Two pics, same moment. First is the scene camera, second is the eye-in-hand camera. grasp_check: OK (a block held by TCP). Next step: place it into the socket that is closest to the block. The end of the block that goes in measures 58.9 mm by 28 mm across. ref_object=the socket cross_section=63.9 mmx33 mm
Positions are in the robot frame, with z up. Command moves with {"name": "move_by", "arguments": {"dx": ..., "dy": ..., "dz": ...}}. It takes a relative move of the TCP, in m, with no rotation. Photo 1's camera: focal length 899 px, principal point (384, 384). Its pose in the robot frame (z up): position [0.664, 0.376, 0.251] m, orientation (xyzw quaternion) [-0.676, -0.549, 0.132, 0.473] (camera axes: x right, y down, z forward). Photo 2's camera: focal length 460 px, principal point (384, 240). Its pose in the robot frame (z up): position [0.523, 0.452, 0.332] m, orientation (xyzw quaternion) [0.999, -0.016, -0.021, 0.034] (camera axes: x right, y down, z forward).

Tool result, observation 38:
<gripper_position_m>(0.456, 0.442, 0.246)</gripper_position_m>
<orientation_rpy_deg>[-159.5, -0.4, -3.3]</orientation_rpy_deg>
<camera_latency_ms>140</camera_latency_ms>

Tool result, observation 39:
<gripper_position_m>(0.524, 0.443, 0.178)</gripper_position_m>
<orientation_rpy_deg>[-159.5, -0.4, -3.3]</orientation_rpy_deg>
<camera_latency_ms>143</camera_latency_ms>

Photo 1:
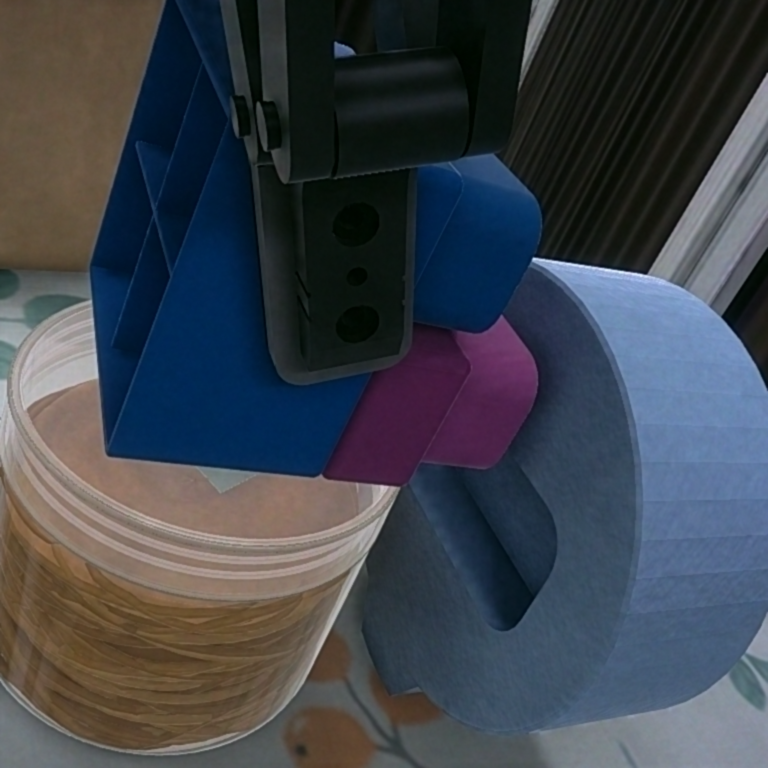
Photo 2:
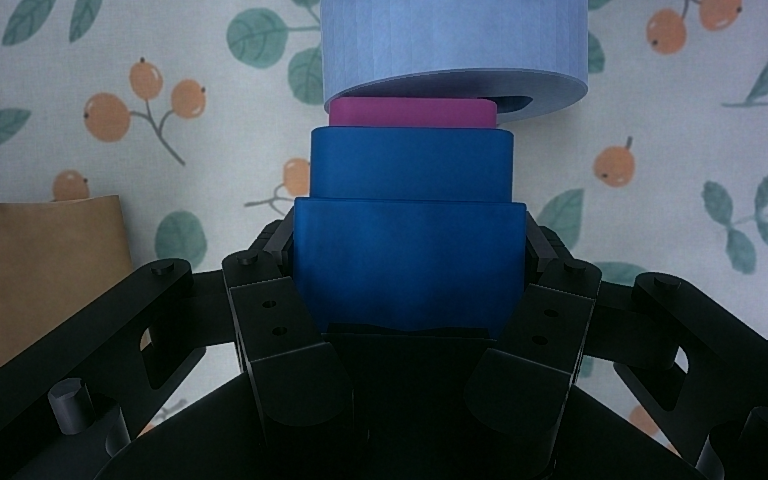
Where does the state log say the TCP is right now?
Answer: (0.524, 0.443, 0.178)
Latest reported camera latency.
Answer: 143 ms
